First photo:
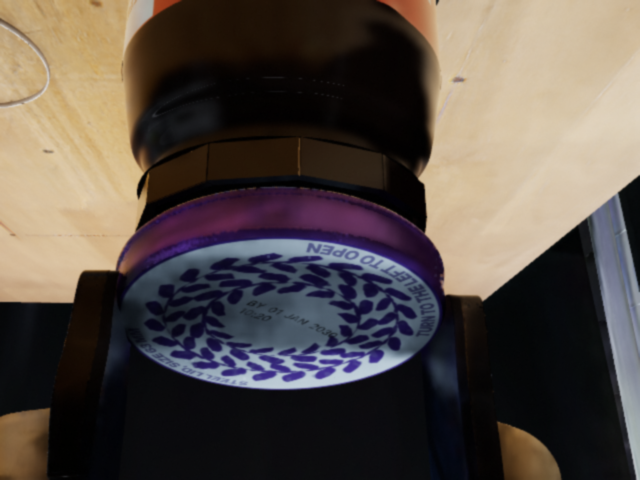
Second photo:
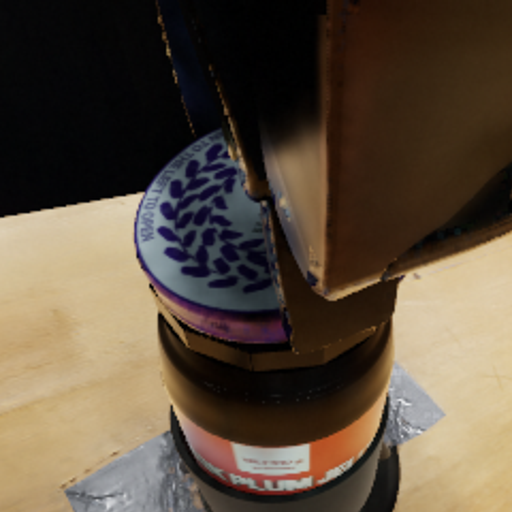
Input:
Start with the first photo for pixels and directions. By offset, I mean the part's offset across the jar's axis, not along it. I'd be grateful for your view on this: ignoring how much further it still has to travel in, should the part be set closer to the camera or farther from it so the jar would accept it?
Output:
closer
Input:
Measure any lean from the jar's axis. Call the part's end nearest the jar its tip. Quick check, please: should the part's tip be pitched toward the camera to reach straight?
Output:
Yes
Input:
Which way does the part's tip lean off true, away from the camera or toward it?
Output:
Away
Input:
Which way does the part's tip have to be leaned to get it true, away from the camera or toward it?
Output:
Toward
